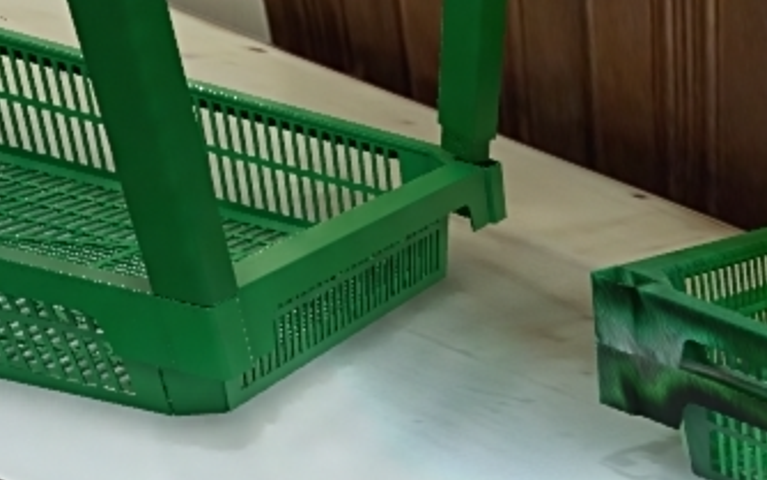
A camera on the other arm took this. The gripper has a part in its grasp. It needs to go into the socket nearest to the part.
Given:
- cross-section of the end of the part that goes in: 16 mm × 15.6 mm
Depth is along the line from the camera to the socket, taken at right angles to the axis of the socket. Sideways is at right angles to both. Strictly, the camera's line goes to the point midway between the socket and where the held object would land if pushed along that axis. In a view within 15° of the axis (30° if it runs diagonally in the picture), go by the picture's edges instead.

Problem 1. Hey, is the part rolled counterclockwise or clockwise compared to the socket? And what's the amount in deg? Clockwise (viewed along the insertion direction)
Can't tell exactly from this view: somewhere between 26° clockwise and 4° counterclockwise. A closer look or another angle would help.
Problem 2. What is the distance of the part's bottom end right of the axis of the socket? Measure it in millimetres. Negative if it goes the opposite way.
-4.9
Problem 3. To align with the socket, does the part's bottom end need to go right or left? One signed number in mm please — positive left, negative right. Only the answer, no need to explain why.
-4.9
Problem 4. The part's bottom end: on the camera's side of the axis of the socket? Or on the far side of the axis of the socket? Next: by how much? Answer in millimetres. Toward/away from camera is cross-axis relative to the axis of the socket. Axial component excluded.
Can't tell exactly from this view: probably between 7.0 mm to the camera's side and 10.0 mm to the far side. I'd look again from closer, or from another side.
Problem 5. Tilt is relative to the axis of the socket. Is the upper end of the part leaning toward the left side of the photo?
No
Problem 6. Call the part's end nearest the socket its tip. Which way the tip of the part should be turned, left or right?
It should be turned to the right.
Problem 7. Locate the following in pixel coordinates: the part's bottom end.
(464, 153)
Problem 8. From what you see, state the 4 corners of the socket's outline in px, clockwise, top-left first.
(451, 158), (465, 152), (499, 161), (486, 167)
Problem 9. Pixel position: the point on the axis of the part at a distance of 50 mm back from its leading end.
(471, 44)
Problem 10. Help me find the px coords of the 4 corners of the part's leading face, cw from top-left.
(439, 146), (459, 144), (488, 160), (468, 163)
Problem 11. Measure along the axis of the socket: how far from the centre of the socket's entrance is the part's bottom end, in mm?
2.0 mm
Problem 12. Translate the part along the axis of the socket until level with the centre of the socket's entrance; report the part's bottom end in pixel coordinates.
(464, 158)
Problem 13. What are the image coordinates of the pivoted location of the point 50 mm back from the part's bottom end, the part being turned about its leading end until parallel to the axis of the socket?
(449, 36)
